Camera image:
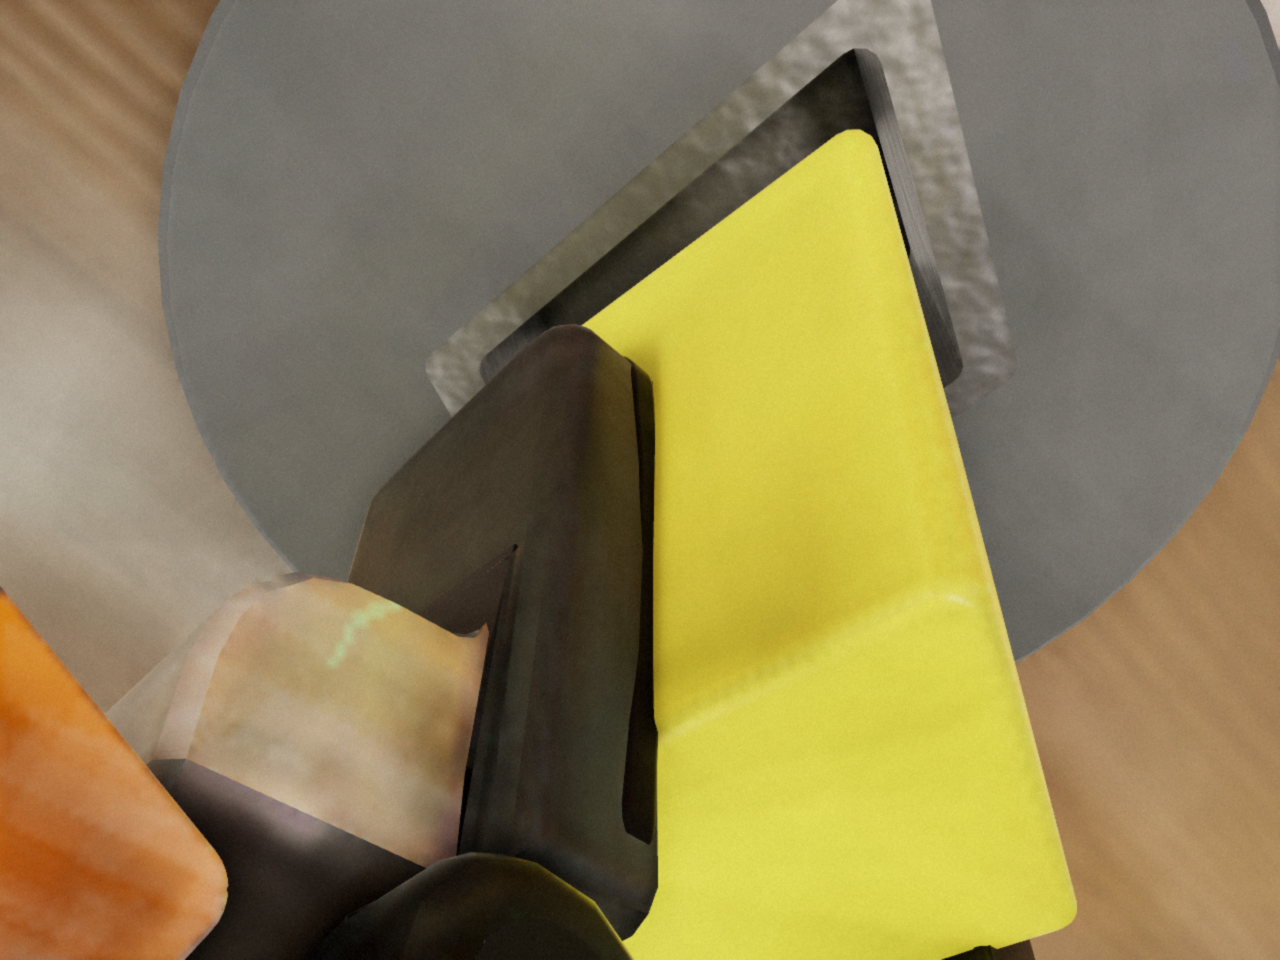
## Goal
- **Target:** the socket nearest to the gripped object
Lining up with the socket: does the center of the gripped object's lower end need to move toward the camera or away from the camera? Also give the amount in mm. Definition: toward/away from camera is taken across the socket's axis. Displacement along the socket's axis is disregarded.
toward, 0.3 mm
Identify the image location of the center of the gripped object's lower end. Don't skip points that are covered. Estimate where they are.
(701, 429)
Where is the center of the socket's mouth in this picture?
(720, 371)
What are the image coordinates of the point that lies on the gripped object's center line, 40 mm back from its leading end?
(697, 910)
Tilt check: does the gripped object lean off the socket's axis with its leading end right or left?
right
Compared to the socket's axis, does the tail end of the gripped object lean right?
no
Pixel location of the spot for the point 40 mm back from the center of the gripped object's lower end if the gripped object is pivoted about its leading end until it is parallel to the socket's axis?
(725, 859)
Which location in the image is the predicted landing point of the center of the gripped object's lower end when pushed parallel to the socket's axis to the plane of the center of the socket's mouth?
(698, 377)
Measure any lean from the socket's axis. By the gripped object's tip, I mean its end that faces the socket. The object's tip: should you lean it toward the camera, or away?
away
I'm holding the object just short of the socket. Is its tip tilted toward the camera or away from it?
Toward the camera.
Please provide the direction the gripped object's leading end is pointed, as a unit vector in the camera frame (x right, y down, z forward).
[0.05, -0.67, 0.74]
